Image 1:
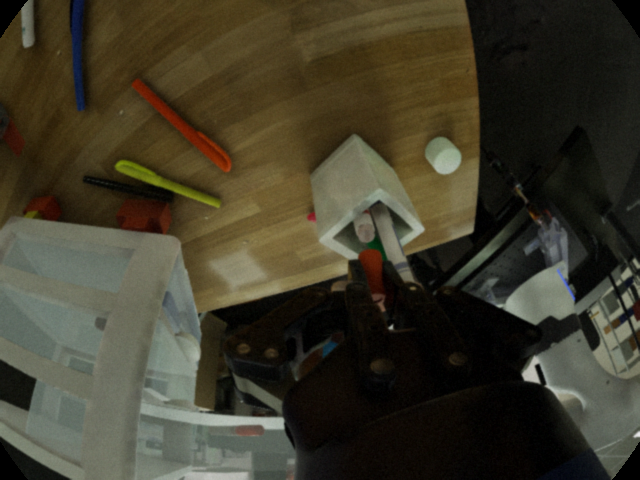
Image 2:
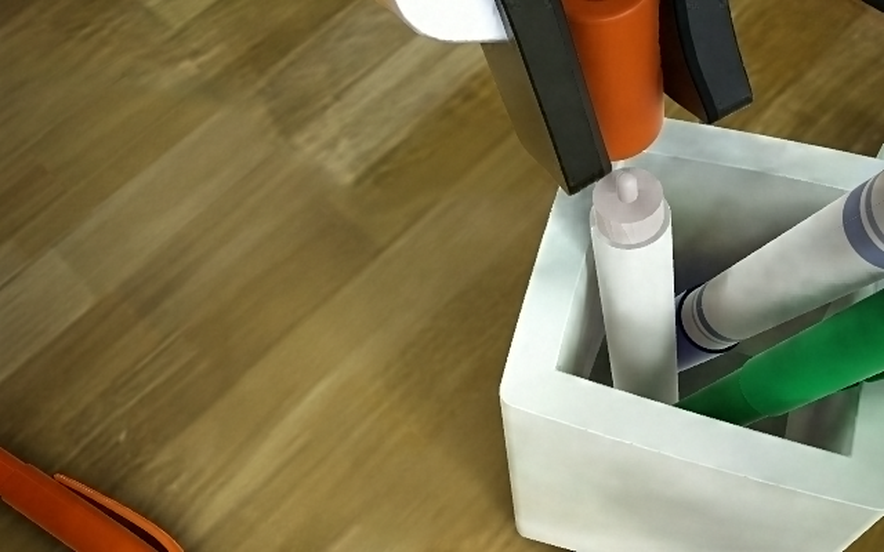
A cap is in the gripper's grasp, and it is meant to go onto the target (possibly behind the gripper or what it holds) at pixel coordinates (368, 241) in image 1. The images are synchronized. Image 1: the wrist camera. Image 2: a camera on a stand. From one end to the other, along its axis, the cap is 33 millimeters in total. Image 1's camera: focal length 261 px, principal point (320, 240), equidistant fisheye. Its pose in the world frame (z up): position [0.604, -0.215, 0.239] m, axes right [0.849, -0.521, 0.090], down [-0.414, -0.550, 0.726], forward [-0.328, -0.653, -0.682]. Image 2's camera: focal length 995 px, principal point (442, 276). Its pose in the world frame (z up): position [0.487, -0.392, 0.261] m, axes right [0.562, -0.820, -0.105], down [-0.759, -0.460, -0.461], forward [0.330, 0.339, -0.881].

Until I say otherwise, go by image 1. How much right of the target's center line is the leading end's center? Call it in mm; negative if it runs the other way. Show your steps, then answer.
Leading end at (369, 256), target at (368, 241)
Gap along the axis ≈ 15.6 mm
Pushed straight on, it lands at (364, 239)
Its miss has a component of 2.6 px left
Scale that way ≈ 1.4 px/mm
Offset = 2.6 / 1.4 = 1.9 mm
Final answer: -1.9

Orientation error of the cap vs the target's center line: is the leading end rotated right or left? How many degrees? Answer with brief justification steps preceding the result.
Leading end at (369, 256)
30 mm back along its center line: (374, 295)
If it were straight, that would be at (379, 294)
The difference has a component of 5.1 px left
At about 1.67 px/mm, that's 5.1 / 1.67 = 3.1 mm
Its rear end leans asin(3.1 / 30) = 6° that way, so its leading end points right
Final answer: right, 6°

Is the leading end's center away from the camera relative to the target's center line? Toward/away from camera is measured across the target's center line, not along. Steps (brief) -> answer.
Image 1: leading end at (369, 256), target at (368, 241)
Image 2: leading end at (611, 118), target at (627, 176)
Let g be the gap along the axis, d the offset away from image 1's camera, and s the offset to the right in image 1
s ≈ -1.8 mm
In image 1 it looks 10.0 mm out along the axis: 0.76 g + 0.65 d = 10.0
In image 2 it looks 8.7 mm out along the axis: 0.55 g - 0.51 d + 0.66 s = 8.7
Solving: g = 15.5 mm, d = -2.7 mm
Final answer: no
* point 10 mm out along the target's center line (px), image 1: (371, 251)
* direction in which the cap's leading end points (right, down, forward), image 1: [0.02, -0.73, 0.68]
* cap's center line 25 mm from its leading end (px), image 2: (602, 13)
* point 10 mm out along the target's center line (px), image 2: (630, 142)
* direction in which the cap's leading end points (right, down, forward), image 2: [0.20, 0.41, 0.89]
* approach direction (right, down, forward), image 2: [0.11, 0.46, 0.88]
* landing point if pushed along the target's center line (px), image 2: (607, 173)
